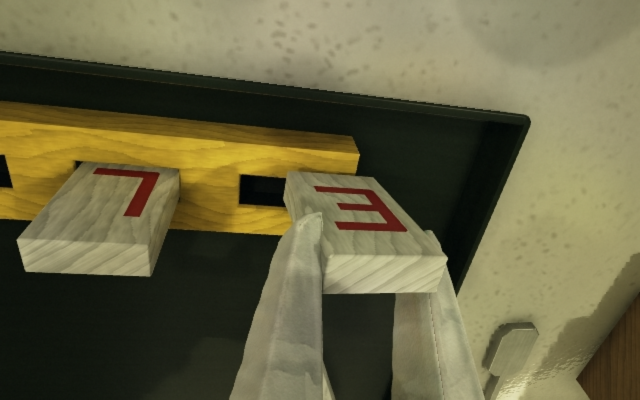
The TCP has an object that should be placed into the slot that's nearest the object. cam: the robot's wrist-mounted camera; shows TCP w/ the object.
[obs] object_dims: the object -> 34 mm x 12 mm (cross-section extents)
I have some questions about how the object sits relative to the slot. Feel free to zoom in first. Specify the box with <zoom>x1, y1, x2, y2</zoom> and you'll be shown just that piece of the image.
<zoom>160, 100, 450, 390</zoom>
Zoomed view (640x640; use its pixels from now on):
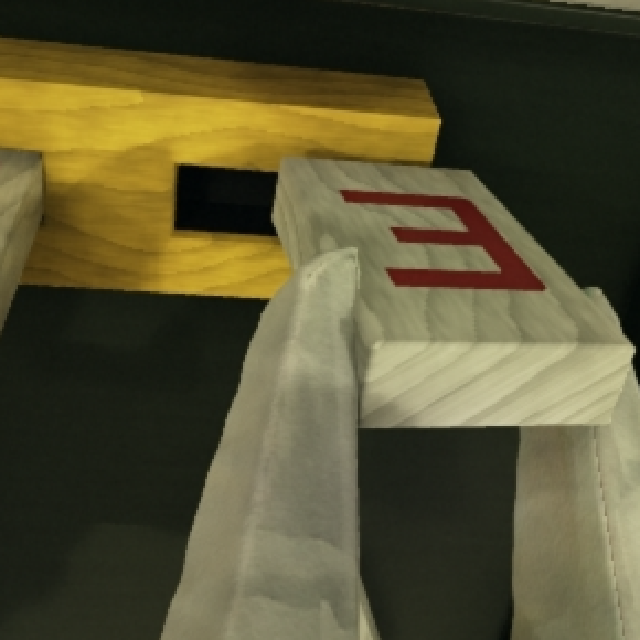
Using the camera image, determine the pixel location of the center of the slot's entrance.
(277, 208)
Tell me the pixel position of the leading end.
(373, 194)
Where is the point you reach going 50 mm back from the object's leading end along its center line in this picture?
(481, 360)
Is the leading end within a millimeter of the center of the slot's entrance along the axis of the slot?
no
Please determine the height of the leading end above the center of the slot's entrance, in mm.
6.3 mm
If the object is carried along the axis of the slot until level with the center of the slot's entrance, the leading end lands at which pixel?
(368, 176)
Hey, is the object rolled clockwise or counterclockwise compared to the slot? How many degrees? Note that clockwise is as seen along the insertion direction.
clockwise, 2.8 degrees
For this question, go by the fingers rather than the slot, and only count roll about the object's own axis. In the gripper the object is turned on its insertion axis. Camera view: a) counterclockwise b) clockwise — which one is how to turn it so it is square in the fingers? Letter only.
b
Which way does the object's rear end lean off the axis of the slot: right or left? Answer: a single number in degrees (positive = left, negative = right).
-9.0
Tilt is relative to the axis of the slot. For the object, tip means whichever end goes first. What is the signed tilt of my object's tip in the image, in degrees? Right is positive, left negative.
-9.0°
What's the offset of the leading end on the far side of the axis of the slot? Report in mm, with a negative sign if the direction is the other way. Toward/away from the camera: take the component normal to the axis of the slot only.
-3.6
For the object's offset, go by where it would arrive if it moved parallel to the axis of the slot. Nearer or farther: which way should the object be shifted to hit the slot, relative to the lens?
Farther
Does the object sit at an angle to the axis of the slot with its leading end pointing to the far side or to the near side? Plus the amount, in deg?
far side, 4.1 degrees
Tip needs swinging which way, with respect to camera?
Toward the camera.
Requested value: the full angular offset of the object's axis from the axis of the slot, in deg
9.9 degrees
